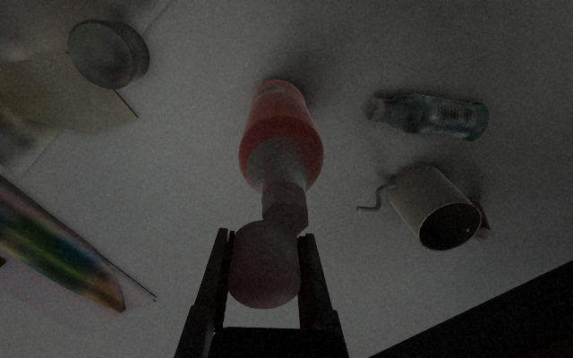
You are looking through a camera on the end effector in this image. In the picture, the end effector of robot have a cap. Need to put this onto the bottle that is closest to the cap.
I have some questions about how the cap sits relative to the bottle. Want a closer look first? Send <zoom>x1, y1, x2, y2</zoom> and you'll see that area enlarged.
<zoom>190, 180, 340, 330</zoom>
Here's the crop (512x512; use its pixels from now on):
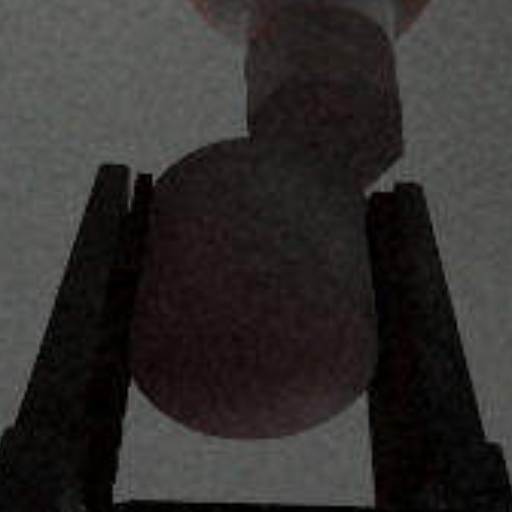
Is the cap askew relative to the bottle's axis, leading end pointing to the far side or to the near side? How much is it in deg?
0 deg
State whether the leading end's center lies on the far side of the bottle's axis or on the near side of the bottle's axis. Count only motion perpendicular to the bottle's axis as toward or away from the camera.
far side
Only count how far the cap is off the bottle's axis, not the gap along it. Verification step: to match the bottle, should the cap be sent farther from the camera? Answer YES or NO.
NO
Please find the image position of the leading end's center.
(257, 228)
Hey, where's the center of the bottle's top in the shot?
(326, 136)
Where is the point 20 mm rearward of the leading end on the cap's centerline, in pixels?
(254, 346)
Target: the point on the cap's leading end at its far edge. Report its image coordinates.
(262, 311)
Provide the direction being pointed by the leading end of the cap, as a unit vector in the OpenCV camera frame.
[-0.05, -0.48, 0.87]
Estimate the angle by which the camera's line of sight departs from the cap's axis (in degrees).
43 deg
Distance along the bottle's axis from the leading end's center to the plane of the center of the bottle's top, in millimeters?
13.7 mm
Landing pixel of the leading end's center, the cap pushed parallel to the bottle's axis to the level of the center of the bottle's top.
(258, 164)
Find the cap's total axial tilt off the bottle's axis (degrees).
0 deg
